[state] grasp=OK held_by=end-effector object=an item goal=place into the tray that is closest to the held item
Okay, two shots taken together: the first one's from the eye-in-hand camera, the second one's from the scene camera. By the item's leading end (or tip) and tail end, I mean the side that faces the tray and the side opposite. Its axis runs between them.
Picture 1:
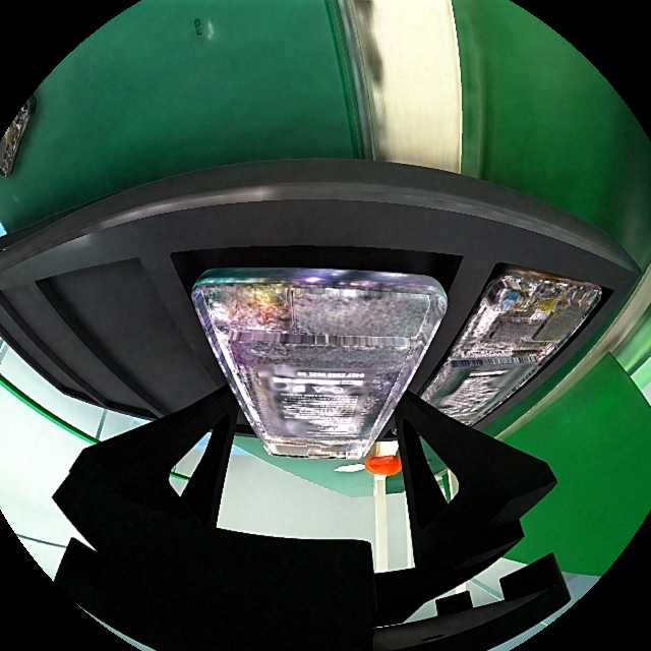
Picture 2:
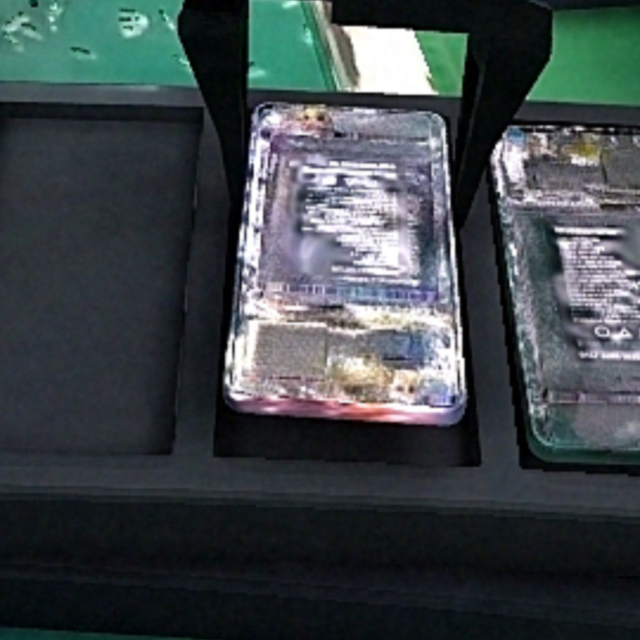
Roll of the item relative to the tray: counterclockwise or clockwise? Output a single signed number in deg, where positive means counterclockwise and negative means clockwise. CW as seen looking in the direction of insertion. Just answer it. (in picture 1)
-1

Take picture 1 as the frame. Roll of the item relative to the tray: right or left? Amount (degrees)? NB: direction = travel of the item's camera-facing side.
right, 1°

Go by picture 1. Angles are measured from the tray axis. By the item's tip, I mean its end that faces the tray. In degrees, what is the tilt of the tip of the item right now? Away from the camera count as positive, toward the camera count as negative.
+4°

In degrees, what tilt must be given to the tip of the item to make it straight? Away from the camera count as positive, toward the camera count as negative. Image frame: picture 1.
-4°
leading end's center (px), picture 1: x=316, y=405
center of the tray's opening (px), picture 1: x=316, y=394
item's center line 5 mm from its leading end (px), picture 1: x=316, y=414
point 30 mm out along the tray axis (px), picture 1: x=315, y=449
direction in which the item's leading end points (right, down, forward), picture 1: [0.01, -0.72, 0.69]
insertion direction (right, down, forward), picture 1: [0.01, -0.76, 0.64]
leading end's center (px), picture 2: x=346, y=252
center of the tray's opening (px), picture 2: x=344, y=266
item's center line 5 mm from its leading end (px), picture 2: x=347, y=241
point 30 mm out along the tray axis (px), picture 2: x=350, y=201
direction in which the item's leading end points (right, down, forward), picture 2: [-0.04, 0.81, 0.59]
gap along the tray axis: 7 mm
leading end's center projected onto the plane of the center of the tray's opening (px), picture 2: x=344, y=266
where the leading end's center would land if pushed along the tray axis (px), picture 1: x=317, y=394

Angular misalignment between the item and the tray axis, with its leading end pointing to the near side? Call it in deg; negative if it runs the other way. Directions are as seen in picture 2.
4

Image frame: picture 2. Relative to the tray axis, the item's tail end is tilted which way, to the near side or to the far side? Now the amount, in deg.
far side, 4°
